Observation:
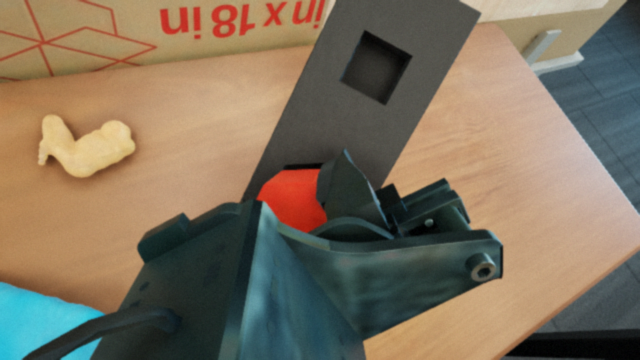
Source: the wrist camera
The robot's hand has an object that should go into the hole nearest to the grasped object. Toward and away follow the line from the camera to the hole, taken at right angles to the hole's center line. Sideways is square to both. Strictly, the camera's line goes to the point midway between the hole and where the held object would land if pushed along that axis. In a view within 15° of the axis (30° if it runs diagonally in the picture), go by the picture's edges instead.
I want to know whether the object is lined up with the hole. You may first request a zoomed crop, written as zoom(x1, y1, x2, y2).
zoom(240, 130, 380, 270)
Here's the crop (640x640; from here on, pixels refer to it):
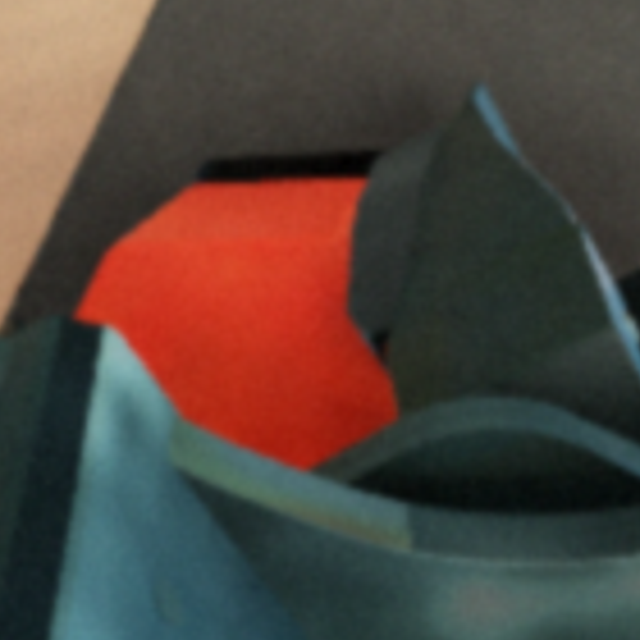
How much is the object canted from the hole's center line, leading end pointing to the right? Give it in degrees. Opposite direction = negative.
2.8
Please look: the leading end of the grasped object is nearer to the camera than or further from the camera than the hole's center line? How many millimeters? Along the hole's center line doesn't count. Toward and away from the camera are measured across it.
0 mm
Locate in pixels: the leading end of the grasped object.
[296, 340]
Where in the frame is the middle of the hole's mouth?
[309, 307]
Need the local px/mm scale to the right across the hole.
10.1
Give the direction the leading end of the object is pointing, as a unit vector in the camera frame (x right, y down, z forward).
[0.11, -0.20, 0.97]
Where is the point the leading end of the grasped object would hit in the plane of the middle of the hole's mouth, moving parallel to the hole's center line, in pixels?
[309, 308]
